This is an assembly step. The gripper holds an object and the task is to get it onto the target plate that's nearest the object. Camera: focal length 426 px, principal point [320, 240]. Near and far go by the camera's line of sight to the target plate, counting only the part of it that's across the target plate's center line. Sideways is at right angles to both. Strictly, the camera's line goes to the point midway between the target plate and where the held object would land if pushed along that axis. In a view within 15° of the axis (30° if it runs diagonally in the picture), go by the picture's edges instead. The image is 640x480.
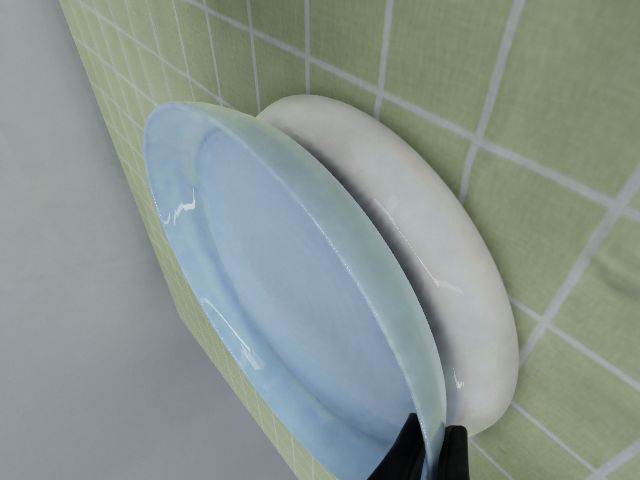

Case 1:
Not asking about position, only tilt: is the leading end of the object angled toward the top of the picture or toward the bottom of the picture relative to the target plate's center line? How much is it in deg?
Up, 1°

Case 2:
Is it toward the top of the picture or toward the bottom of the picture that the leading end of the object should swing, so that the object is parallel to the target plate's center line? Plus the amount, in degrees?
Down, 1°

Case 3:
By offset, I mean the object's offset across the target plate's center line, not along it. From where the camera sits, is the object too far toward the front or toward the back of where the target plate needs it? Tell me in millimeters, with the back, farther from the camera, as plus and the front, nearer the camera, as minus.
-12.3 mm

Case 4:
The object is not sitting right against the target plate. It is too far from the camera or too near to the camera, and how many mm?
Too near to the camera, by 12.3 mm.

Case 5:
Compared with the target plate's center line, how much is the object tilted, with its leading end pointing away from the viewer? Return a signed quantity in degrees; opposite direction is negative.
0

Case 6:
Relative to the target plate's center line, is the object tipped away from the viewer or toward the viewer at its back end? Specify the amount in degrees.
0°
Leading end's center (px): [294, 291]
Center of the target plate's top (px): [313, 296]
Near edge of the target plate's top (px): [399, 245]
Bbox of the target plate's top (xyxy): [224, 136, 452, 442]
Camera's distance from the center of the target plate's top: 21.1 cm
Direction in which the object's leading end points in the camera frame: [0.75, -0.46, 0.47]
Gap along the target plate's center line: 0.0120 m
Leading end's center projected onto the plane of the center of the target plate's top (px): [314, 278]
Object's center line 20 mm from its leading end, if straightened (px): [257, 315]
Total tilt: 1°
